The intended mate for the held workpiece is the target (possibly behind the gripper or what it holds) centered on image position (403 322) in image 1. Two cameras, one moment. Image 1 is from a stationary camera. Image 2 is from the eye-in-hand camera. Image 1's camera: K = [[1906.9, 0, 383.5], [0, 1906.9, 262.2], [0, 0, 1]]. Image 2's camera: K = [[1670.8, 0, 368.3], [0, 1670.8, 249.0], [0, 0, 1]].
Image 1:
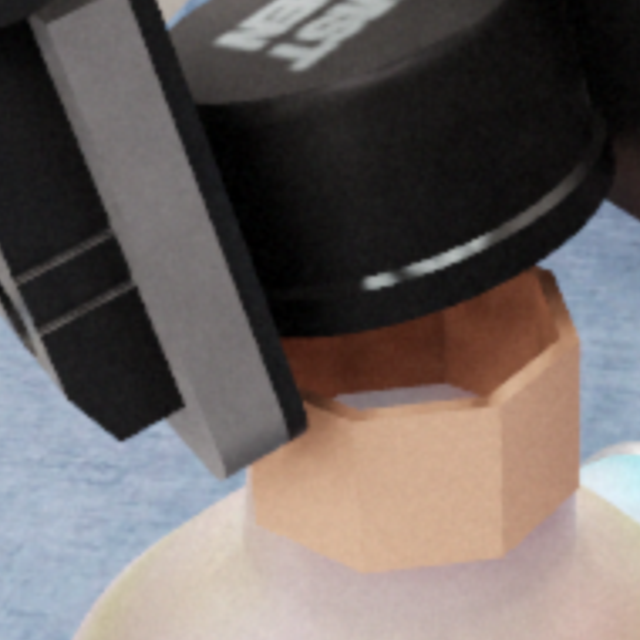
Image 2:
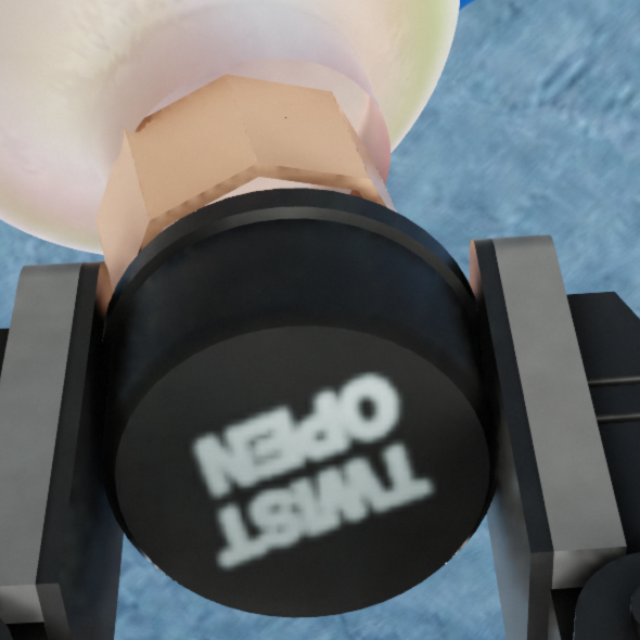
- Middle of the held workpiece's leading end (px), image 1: (400, 215)
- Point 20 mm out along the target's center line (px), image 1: (391, 84)
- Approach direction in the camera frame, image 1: [0.05, 0.87, 0.50]
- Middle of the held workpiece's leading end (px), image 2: (294, 353)
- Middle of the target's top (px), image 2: (268, 283)
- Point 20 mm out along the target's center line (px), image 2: (321, 441)
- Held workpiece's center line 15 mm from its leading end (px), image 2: (297, 463)
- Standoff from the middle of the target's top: 9.3 mm
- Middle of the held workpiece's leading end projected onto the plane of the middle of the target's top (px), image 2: (270, 283)
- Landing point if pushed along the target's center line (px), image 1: (406, 321)
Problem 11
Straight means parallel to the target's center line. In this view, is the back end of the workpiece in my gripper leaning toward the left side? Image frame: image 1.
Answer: Yes
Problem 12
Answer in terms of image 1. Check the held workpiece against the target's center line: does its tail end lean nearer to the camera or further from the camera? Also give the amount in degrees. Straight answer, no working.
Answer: Further, 2.8°
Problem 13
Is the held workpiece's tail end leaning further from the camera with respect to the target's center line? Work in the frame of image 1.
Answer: Yes
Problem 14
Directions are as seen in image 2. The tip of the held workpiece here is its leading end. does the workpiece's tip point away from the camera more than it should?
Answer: yes
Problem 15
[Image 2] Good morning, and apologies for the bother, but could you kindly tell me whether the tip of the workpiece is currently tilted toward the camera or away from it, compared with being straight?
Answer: Away
